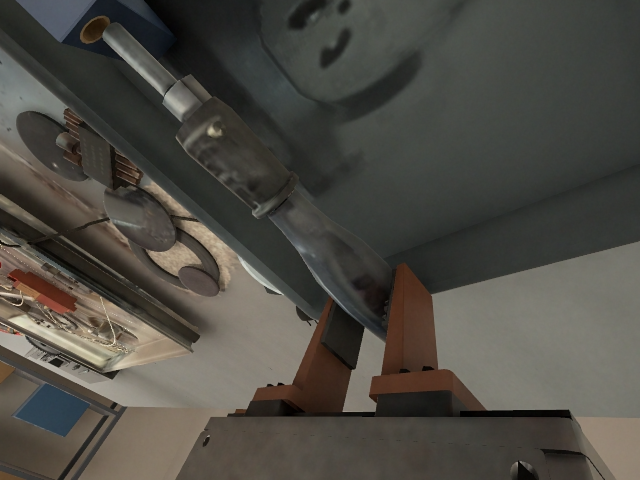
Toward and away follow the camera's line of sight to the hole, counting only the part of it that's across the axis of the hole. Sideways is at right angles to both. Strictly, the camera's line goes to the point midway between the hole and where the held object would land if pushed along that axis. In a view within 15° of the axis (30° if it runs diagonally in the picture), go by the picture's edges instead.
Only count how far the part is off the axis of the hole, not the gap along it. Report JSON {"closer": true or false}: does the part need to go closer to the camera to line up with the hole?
{"closer": true}
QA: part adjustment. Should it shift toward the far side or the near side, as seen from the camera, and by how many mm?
Near side, 3.9 mm
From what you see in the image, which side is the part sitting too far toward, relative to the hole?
The right
